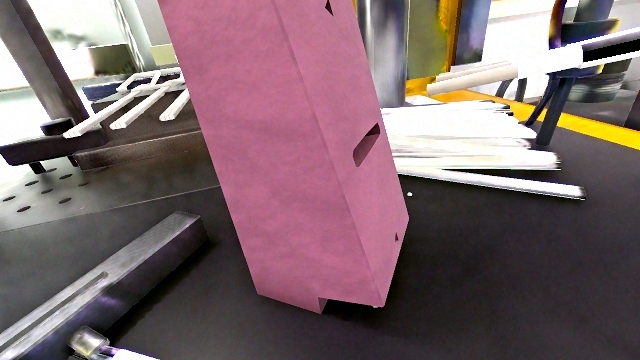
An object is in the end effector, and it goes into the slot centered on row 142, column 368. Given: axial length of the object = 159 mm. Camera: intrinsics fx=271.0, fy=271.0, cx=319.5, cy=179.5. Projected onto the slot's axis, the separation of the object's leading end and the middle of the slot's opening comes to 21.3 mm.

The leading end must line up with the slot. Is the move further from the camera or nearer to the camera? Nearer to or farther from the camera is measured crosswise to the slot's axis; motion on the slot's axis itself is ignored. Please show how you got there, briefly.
Leading end at (434, 84), slot at (368, 142)
Gap along the axis ≈ 21.3 mm
Pushed straight in, it lands at (342, 108)
Its miss has a component of 18.8 px nearer to the camera
Scale that way ≈ 1.45 px/mm
Offset = 18.8 / 1.45 = 13.0 mm
So: Further
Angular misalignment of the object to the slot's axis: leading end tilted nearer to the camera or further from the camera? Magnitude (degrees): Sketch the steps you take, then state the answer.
If it were straight, the object would be seen about 83° from end-on
It's seen about 83° from end-on
Its tail end leans 83 - 83 = 0°
So: 0°
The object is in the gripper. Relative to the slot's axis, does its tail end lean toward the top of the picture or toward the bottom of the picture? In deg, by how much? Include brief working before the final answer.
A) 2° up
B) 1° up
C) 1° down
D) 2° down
Leading end at (434, 84)
20 mm back along its center line: (562, 53)
If it were straight, that would be at (562, 49)
The difference has a component of 3.7 px toward the bottom of the picture
At about 6.22 px/mm, that's 3.7 / 6.22 = 0.6 mm
Its tail end leans asin(0.6 / 20) = 2° that way, so its leading end points toward the top of the picture
So: D
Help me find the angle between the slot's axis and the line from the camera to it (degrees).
69°
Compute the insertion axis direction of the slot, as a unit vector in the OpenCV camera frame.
[-0.84, 0.10, 0.53]
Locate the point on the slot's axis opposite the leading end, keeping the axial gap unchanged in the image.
(447, 127)
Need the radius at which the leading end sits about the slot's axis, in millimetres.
16.5 mm
